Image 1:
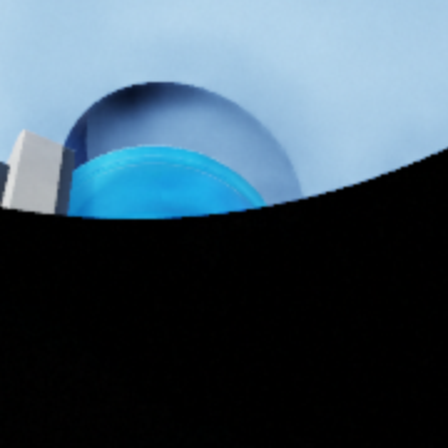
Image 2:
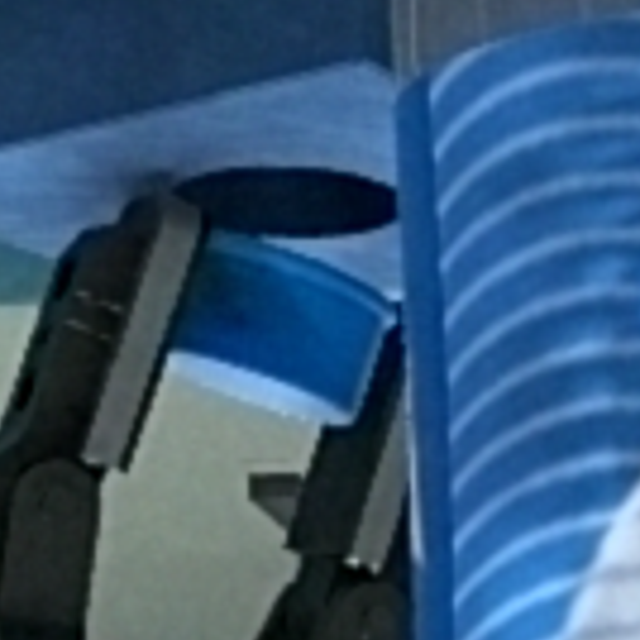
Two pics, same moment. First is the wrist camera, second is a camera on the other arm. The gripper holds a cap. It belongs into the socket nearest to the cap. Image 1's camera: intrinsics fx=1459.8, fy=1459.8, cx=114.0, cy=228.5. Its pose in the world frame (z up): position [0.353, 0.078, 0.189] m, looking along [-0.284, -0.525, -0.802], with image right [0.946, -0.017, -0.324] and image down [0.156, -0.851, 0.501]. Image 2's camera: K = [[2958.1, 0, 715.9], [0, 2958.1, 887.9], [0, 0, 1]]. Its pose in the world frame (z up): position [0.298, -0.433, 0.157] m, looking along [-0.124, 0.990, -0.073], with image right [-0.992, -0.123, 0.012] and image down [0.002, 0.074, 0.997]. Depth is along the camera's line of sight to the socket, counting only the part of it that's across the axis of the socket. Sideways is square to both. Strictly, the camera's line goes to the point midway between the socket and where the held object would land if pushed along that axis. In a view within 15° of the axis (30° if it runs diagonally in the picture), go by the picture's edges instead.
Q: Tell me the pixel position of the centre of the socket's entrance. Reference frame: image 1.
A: (178,199)
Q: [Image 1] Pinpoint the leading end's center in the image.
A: (154,259)
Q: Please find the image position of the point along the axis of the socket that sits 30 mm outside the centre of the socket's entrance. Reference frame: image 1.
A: (103,325)
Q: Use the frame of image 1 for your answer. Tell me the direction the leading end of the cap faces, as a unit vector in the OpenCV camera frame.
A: [0.02, -0.48, 0.88]
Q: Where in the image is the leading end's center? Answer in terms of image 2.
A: (289,269)
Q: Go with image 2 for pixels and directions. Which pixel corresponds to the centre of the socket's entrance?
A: (289,203)
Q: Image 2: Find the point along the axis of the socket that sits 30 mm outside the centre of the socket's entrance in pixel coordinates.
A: (289,412)
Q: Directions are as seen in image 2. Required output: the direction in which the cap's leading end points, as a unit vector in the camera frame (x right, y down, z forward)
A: [0.30, -0.95, 0.06]
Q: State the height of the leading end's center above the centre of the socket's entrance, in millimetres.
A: 10
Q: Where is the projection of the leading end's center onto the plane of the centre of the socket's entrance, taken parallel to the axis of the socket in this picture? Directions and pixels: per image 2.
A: (289,196)
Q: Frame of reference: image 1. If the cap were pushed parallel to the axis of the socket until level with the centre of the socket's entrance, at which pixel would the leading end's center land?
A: (178,218)
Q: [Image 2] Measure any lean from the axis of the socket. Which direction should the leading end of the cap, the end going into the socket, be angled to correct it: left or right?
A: left
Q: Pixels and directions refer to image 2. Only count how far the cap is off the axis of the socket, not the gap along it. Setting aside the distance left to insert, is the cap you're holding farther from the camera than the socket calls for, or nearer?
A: Nearer
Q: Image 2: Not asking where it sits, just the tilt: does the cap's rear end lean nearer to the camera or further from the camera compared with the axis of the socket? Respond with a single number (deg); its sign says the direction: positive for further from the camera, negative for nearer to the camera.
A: 3.4
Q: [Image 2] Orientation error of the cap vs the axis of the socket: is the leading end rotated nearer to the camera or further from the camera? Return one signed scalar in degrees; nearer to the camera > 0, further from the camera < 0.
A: 3.4
